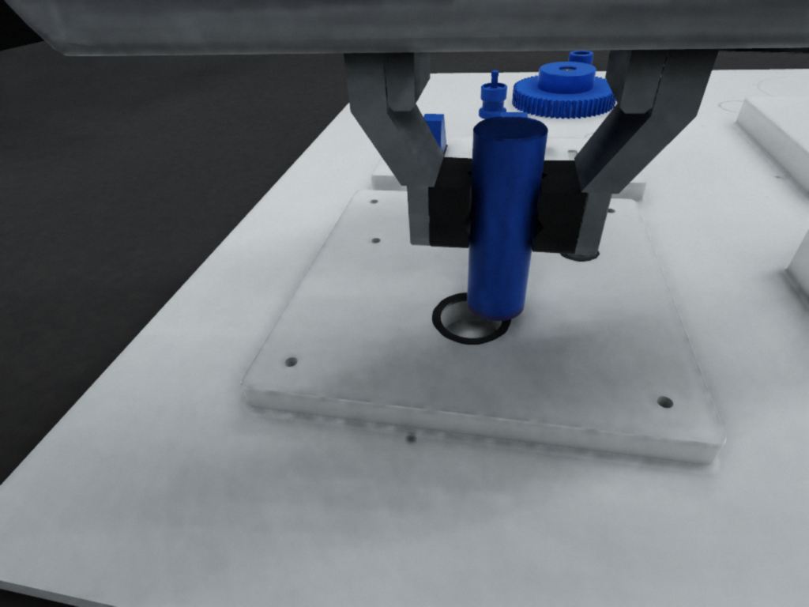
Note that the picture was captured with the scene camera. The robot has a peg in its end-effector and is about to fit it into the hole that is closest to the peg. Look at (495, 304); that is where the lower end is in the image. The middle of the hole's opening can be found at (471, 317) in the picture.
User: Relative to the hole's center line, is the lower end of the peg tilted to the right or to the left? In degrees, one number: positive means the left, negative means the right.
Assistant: 0

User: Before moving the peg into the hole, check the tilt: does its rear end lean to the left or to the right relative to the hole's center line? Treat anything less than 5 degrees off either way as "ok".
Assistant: ok

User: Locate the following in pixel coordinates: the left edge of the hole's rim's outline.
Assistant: (440, 315)

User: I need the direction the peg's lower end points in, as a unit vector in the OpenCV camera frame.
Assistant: [0.05, 0.78, 0.62]

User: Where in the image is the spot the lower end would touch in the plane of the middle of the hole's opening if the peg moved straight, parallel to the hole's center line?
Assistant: (494, 308)

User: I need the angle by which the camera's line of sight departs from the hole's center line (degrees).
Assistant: 49

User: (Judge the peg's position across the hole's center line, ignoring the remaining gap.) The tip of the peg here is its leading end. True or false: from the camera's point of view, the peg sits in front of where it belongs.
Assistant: False

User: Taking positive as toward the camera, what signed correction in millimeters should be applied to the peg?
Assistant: +4.6 mm

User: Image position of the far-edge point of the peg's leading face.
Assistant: (495, 287)

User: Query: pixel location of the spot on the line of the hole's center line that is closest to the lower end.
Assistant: (471, 313)

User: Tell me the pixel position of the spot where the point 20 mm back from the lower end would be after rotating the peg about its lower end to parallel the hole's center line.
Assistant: (500, 244)

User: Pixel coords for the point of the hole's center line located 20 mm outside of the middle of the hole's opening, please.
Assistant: (473, 257)

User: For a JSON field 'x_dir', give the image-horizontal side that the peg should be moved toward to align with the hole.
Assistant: left

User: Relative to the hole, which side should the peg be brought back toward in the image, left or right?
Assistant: Left

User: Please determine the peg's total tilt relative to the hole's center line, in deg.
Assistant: 1
